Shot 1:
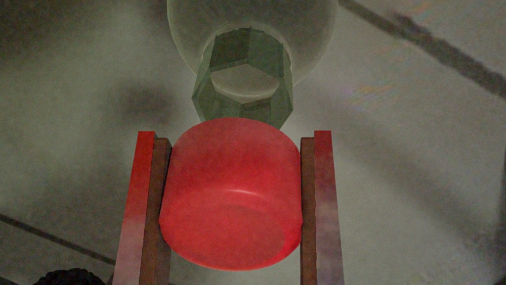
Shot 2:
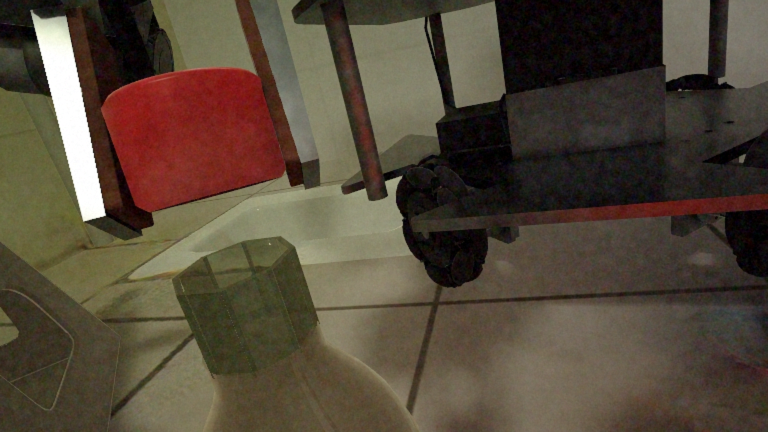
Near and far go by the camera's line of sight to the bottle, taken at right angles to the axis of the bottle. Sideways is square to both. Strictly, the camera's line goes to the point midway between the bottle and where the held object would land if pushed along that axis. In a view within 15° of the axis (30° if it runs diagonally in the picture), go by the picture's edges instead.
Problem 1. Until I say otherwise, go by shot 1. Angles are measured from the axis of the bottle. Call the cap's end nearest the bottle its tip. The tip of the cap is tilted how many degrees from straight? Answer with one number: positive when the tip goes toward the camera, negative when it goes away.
+12°

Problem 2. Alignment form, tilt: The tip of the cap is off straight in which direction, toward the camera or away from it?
The tip is off straight by 12° toward the camera.

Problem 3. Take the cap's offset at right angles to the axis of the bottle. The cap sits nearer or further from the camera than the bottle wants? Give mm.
Further, 7.4 mm.

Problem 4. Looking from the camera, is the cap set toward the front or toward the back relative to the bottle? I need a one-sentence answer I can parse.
It is set toward the back.

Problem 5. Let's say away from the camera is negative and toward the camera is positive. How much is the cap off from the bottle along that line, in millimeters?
-7.4 mm
